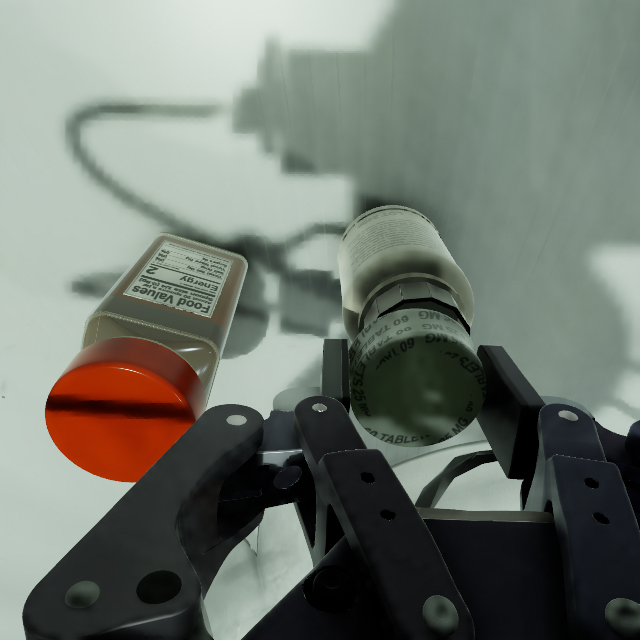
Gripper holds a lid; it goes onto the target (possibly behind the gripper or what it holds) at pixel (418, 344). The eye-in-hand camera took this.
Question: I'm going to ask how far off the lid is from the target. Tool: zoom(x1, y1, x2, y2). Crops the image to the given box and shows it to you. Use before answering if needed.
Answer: zoom(290, 260, 500, 470)
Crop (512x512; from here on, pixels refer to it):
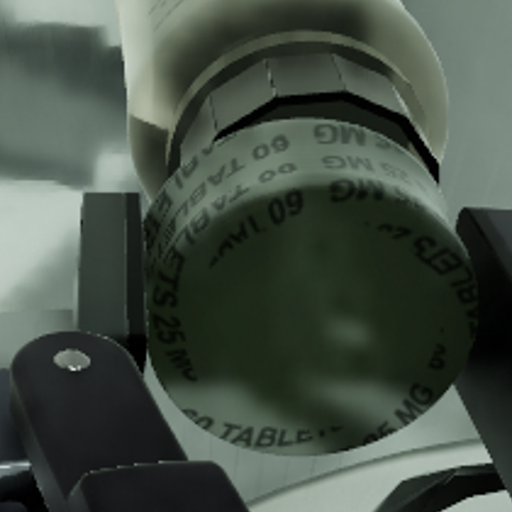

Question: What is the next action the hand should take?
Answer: Shift the lid 4.3 mm right. Then push it straight on.
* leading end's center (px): (294, 259)
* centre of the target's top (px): (313, 206)
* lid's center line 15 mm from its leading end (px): (312, 329)
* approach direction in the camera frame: [-0.01, -0.46, 0.89]
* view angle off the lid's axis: 33 deg
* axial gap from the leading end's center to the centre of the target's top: 10.4 mm
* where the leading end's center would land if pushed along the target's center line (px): (282, 218)
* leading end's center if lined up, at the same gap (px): (327, 247)
